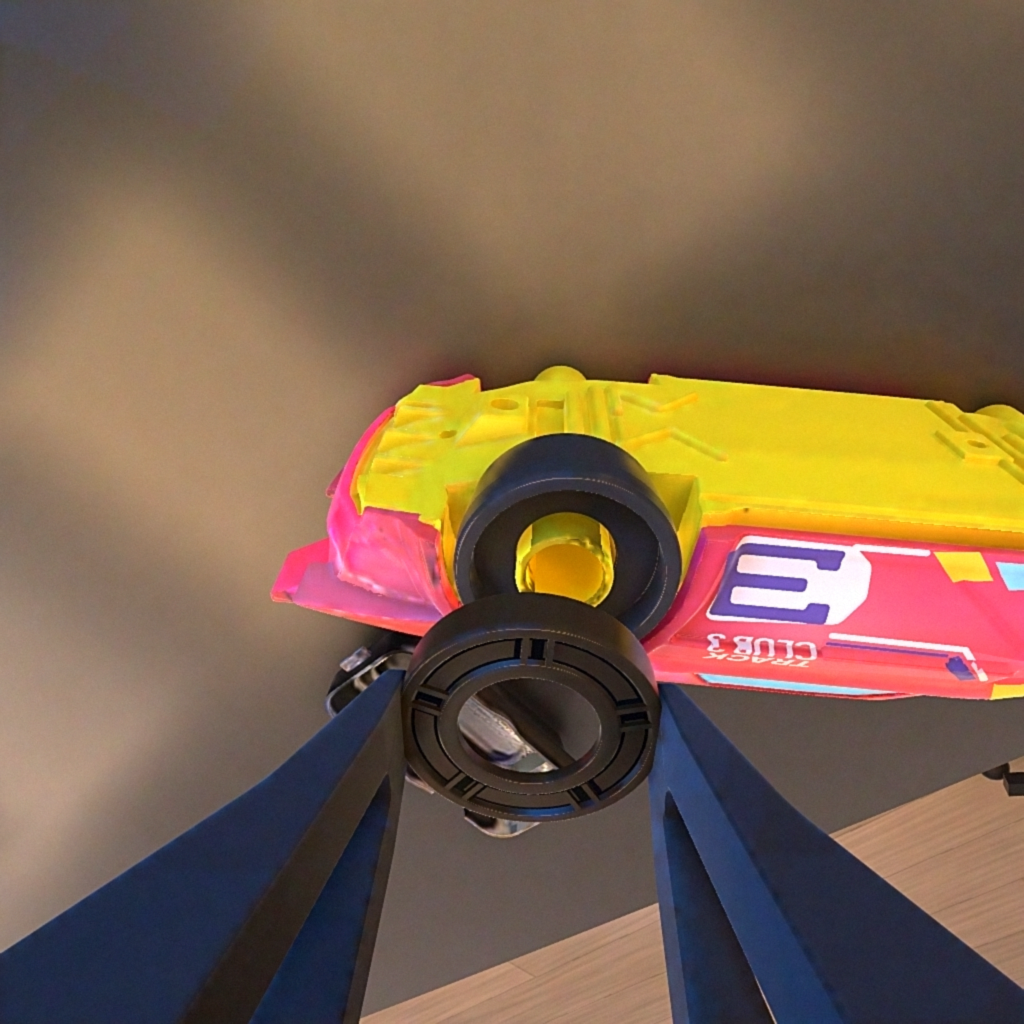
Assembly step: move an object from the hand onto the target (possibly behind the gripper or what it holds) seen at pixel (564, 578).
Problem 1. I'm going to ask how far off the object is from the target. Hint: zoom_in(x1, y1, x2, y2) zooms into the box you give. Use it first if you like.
zoom_in(300, 390, 820, 910)
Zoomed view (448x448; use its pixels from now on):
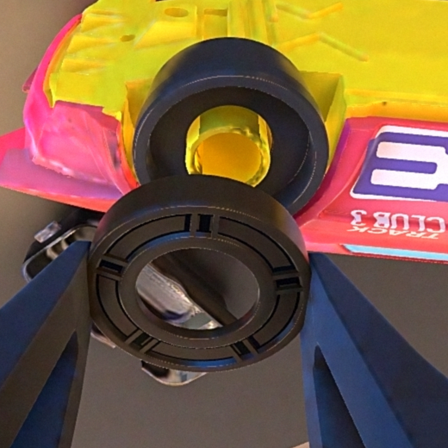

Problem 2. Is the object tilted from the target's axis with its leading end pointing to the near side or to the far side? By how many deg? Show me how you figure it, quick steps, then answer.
Leading end at (198, 260)
10 mm back along its center line: (196, 303)
If it were straight, that would be at (196, 304)
The difference has a component of 0.7 px to the near side
At about 4.24 px/mm, that's 0.7 / 4.24 = 0.2 mm
Its back end leans asin(0.2 / 10) = 1° that way, so its leading end points to the far side
So: 1 degree to the far side

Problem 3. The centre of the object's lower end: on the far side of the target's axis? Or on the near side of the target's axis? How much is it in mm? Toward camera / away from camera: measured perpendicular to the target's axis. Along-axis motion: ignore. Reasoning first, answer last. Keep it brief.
Leading end at (198, 260), target at (227, 162)
Gap along the axis ≈ 37.7 mm
Pushed straight on, it lands at (203, 143)
Its miss has a component of 18.1 px to the near side
Scale that way ≈ 3.5 px/mm
Offset = 18.1 / 3.5 = 5.2 mm
So: 5.2 mm to the near side
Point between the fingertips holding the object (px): (197, 274)
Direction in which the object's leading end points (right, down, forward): [0.05, -0.49, 0.87]
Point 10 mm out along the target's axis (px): (228, 188)
